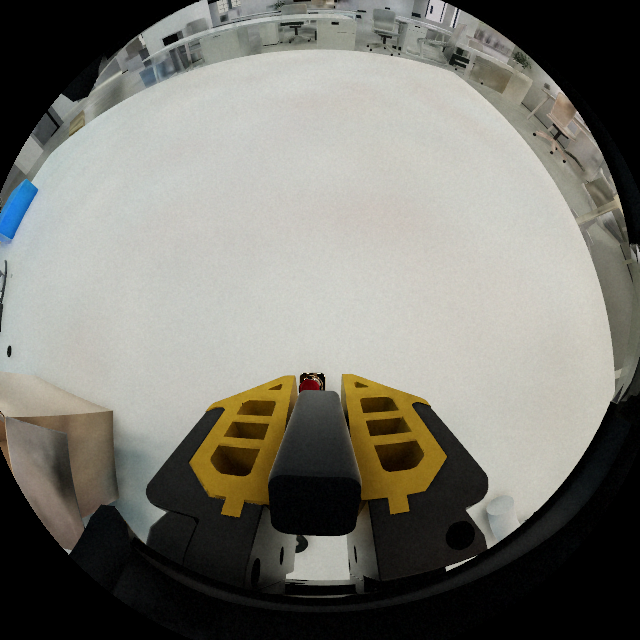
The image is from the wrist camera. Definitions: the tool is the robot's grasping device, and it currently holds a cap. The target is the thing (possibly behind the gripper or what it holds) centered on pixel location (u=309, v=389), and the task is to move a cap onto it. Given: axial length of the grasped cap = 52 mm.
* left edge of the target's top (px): (298, 389)
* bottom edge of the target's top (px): (309, 400)
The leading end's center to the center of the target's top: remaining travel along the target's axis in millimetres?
Unclear from nearly end-on: probably 7 to 18 mm. A side view would settle it.
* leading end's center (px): (318, 409)
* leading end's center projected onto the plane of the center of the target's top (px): (318, 406)
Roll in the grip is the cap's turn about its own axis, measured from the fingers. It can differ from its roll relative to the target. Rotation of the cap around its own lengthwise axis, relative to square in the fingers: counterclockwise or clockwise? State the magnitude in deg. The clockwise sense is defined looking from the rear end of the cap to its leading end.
3° clockwise
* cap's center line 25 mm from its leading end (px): (317, 440)
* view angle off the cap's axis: 19°
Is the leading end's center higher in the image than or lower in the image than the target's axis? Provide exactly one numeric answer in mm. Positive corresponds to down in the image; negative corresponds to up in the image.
7.0
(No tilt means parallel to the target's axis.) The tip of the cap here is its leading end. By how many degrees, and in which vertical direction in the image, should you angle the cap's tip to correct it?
11° down
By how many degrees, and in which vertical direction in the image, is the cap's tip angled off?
11° up
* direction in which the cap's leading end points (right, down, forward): [0.01, 0.04, 1.00]
